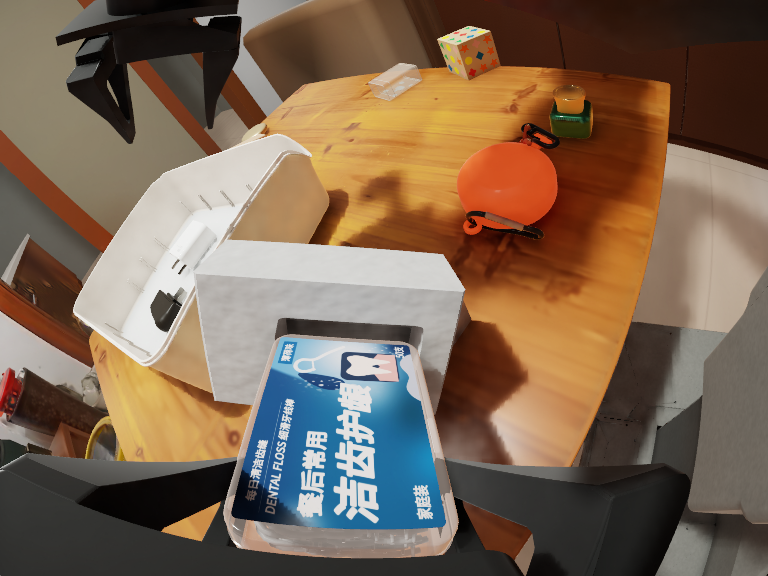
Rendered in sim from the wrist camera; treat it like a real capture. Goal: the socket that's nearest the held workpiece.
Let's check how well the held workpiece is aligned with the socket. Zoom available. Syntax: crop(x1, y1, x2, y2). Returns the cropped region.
crop(160, 150, 560, 550)
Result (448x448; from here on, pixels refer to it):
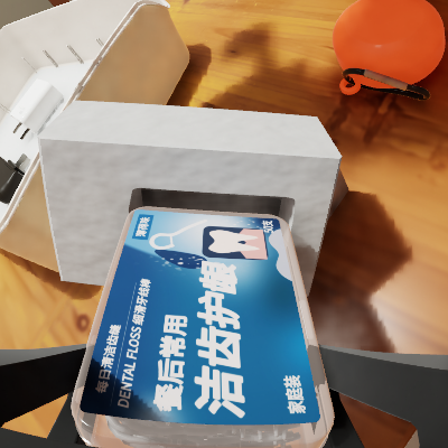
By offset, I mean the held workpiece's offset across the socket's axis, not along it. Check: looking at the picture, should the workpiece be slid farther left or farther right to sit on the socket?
Farther right
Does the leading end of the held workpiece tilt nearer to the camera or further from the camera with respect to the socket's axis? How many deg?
0°
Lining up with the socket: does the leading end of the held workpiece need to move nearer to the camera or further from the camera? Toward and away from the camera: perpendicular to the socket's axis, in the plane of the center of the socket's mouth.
Nearer
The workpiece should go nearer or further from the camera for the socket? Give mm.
Nearer, 4.0 mm.
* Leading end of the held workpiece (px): (206, 240)
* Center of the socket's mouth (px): (210, 229)
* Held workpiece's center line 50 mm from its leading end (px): (203, 341)
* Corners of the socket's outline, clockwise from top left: (128, 186), (297, 197), (284, 265), (132, 257)
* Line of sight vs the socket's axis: 35°
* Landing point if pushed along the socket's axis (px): (206, 237)
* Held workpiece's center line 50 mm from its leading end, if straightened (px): (202, 340)
